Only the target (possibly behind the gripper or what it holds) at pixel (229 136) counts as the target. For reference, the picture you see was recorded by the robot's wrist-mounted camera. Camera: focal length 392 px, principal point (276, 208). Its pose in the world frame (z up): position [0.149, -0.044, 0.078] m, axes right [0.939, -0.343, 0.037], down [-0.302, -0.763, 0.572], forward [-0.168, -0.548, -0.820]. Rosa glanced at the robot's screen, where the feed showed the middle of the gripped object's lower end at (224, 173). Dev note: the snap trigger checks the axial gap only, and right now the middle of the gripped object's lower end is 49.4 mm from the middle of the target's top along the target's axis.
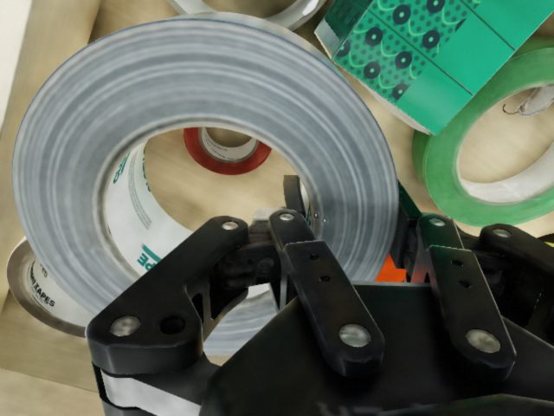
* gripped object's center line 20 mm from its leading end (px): (219, 192)
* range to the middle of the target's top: 23.6 cm
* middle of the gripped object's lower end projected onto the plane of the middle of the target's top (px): (230, 130)
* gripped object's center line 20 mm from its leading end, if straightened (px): (221, 196)

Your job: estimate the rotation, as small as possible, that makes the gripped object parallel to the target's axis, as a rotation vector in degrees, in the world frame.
[6, 0, 0]

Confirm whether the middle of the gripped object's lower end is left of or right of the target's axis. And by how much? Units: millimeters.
0.6 mm right

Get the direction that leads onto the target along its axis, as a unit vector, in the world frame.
[0.00, 0.00, -1.00]

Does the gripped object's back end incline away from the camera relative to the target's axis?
no

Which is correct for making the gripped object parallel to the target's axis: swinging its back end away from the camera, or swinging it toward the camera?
away

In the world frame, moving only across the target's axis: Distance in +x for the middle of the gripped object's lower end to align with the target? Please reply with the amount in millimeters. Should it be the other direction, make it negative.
-2.5

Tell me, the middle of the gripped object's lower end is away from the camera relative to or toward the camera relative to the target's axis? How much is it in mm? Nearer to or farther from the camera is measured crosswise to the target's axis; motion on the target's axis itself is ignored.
3.9 mm toward

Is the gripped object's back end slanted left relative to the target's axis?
yes

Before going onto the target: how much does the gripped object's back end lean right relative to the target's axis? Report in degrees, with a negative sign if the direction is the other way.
-3
